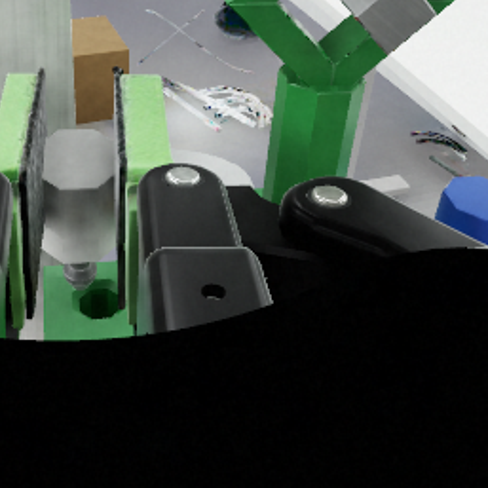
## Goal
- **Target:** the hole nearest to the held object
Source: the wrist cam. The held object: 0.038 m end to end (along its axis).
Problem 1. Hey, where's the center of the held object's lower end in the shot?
(80, 284)
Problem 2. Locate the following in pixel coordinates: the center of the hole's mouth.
(100, 298)
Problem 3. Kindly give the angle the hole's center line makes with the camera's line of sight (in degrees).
45
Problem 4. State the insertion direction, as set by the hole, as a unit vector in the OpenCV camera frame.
[-0.05, 0.82, 0.56]
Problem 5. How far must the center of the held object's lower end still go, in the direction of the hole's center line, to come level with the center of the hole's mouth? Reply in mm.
2.8 mm
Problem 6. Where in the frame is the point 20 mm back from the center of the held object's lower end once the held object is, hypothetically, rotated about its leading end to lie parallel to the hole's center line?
(77, 210)
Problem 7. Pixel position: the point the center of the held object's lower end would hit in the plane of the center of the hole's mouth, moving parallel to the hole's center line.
(80, 293)
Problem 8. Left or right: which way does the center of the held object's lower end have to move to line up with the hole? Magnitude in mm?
4.1 mm right
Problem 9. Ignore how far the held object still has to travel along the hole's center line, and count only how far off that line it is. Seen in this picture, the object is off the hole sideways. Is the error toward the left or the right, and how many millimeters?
Toward the left, 4.1 mm
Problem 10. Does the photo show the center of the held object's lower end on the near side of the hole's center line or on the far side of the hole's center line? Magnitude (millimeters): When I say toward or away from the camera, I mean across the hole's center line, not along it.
1.9 mm to the far side
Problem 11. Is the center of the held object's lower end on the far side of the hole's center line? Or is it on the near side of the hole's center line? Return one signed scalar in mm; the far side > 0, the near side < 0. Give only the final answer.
1.9
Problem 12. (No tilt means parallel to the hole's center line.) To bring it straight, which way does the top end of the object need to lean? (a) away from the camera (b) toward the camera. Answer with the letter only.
a
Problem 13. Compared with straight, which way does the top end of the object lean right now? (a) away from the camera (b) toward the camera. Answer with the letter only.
b
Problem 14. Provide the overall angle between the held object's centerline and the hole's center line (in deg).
10
